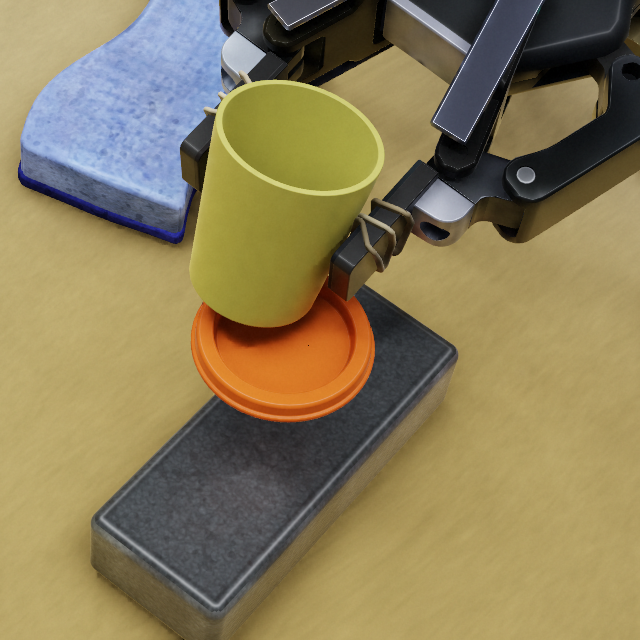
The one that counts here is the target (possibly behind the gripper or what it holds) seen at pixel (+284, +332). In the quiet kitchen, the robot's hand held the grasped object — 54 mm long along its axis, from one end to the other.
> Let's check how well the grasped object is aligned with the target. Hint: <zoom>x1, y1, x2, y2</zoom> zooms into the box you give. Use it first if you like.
<zoom>90, 120, 470, 500</zoom>
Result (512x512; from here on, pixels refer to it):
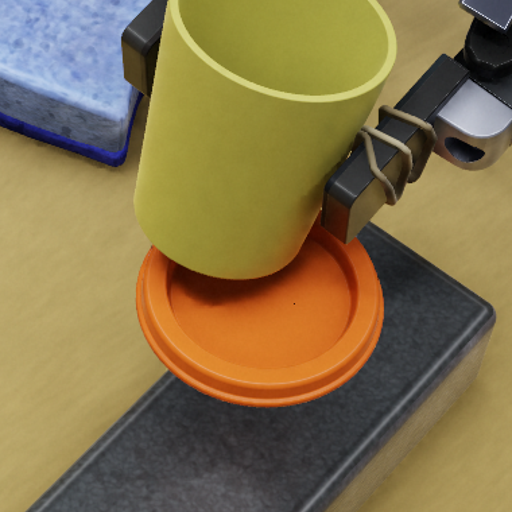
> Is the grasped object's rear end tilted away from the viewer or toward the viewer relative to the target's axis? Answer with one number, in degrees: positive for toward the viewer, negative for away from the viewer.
-11
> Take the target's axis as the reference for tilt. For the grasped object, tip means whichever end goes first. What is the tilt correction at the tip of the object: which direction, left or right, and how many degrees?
Right, 8°
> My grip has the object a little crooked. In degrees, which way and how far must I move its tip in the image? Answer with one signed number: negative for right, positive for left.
-8°
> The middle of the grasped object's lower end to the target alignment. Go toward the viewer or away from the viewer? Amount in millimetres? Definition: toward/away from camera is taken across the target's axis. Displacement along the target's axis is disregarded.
Toward, 9.9 mm
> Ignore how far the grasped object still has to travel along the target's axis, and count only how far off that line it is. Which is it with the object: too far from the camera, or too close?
Too far from the camera, 9.9 mm.
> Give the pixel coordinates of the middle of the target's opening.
(262, 286)
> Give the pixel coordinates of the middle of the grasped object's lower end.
(218, 217)
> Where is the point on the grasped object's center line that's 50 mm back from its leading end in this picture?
(279, 36)
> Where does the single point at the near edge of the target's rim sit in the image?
(250, 365)
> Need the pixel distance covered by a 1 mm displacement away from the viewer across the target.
4.0
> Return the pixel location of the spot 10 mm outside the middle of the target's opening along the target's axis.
(266, 258)
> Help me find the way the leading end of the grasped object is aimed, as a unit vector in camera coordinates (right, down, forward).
[-0.26, 0.68, 0.68]
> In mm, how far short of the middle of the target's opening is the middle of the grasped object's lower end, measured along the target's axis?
7.8 mm
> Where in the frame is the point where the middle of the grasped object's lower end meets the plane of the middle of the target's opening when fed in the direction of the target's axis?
(215, 239)
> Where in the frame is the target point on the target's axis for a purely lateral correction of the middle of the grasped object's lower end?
(265, 264)
